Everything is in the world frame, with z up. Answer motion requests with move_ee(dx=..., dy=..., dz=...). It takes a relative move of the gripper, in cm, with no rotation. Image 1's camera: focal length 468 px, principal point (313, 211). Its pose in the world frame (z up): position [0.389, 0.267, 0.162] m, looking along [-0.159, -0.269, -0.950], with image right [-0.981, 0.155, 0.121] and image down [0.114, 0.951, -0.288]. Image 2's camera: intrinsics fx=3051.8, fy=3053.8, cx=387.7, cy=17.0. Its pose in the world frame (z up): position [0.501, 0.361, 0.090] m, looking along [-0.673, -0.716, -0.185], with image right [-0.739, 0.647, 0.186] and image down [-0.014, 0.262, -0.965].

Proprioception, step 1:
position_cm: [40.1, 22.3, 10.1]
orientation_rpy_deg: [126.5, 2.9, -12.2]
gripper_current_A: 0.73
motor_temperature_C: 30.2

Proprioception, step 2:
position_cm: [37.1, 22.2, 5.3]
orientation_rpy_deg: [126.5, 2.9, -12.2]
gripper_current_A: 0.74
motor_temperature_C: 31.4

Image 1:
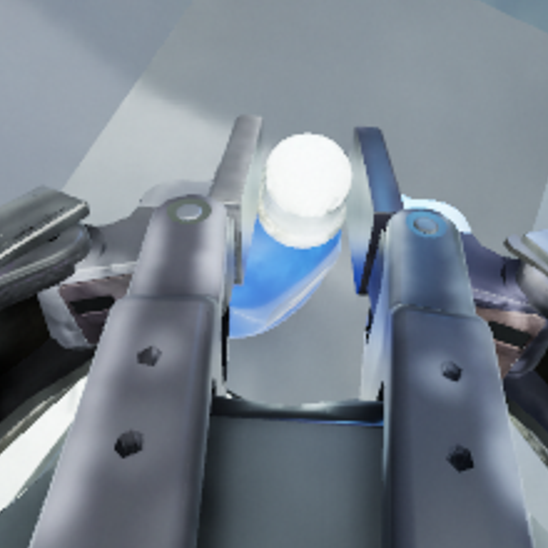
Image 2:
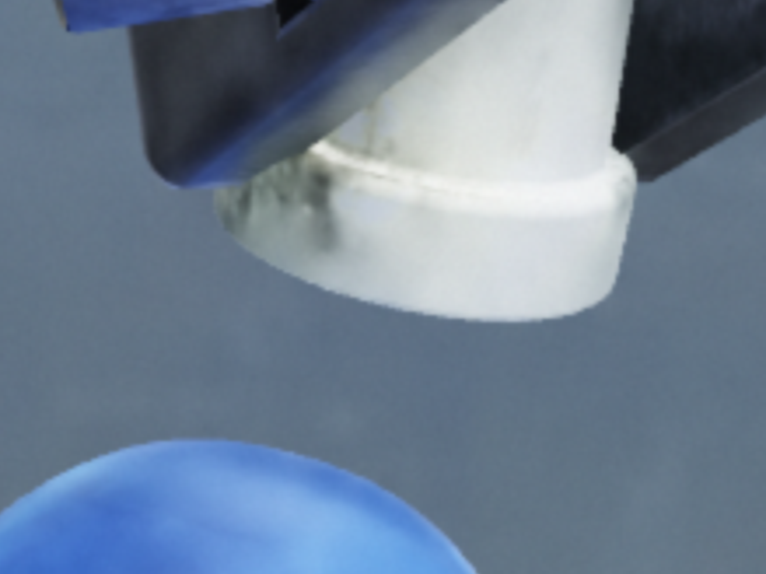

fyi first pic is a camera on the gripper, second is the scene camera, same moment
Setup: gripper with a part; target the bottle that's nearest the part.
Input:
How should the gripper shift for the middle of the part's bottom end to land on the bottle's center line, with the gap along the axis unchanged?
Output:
move_ee(dx=1.2, dy=0.1, dz=0.0)
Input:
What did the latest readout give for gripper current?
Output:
0.74 A
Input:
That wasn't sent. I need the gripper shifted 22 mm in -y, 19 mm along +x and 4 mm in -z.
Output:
move_ee(dx=1.9, dy=-2.2, dz=-0.4)
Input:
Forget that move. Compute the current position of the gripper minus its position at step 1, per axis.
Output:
[-3.0, -0.1, -4.8]
